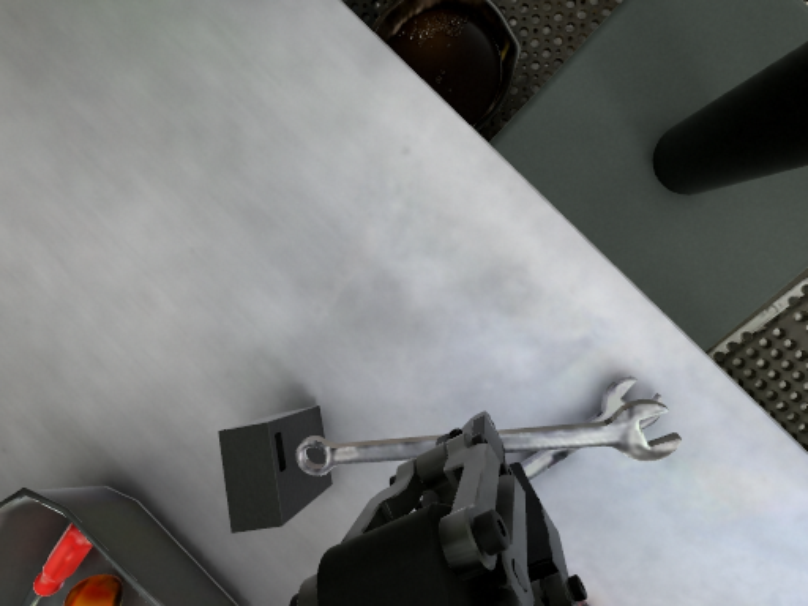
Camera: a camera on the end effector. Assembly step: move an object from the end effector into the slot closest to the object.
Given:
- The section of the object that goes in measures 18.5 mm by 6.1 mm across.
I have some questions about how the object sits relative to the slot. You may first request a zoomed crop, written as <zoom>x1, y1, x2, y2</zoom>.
<zoom>240, 350, 460, 570</zoom>
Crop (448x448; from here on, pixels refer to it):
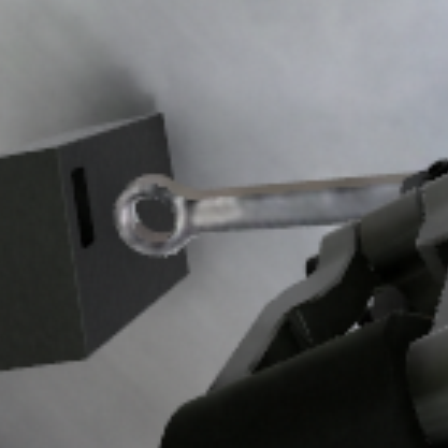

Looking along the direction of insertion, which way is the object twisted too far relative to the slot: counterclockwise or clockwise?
counterclockwise

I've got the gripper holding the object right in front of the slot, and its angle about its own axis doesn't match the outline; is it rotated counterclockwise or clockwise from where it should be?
It's rotated 18° counterclockwise from where it should be.

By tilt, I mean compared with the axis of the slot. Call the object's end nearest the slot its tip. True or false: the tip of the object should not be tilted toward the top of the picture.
True

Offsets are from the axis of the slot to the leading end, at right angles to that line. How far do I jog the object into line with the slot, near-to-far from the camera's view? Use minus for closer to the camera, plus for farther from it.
+10 mm

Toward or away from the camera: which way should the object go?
Away from the camera

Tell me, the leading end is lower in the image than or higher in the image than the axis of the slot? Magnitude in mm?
Lower, 4 mm

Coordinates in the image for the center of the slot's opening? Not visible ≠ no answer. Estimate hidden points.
(83, 206)

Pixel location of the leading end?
(118, 217)

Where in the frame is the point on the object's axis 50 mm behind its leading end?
(323, 202)

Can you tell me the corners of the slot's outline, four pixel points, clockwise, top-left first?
(70, 170), (83, 165), (95, 242), (82, 249)

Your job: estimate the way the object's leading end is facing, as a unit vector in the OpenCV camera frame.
[-0.97, 0.14, 0.21]

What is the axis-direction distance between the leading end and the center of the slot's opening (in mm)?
15 mm

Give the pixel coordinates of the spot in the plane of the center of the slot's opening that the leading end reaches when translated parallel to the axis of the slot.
(63, 227)
